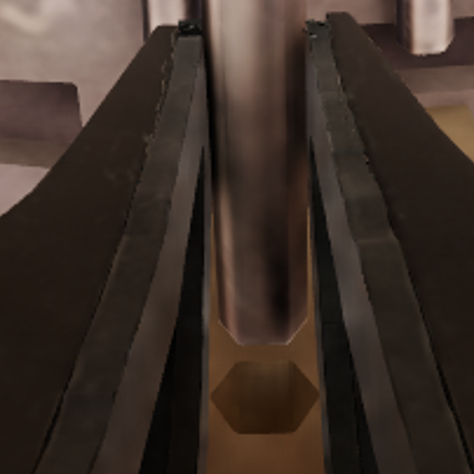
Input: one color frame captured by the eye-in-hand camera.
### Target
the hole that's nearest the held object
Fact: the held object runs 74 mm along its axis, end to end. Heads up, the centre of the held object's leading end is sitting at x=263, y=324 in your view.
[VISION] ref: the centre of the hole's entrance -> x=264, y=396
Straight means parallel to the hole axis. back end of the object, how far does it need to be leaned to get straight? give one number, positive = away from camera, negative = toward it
-6°

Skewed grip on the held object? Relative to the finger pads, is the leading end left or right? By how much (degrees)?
0 degrees

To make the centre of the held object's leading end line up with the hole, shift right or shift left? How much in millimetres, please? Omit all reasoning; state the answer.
left, 0.1 mm

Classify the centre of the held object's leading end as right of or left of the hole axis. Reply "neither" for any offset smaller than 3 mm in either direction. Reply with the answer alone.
neither

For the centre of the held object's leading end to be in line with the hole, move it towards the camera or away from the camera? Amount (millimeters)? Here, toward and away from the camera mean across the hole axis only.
away, 0.3 mm
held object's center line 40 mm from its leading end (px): x=254, y=49
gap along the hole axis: 16.3 mm
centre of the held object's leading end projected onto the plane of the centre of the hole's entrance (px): x=265, y=397
